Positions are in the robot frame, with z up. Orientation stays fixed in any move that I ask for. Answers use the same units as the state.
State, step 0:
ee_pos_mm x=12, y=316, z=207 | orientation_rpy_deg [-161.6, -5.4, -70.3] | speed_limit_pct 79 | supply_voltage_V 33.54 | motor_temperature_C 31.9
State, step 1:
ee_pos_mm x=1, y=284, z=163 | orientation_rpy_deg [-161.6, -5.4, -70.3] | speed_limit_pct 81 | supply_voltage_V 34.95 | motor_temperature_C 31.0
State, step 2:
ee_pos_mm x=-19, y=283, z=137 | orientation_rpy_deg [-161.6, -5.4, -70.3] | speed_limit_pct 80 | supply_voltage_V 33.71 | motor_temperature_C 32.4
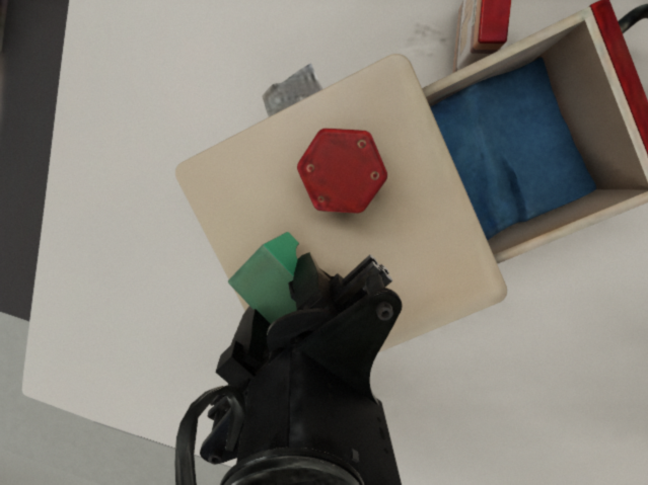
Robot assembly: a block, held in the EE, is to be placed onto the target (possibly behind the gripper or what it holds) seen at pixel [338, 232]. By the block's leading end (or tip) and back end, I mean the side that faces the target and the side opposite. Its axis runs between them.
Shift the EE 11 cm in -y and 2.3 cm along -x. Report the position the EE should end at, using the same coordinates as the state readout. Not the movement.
x=-42, y=173, z=137
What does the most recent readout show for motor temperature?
32.4 C
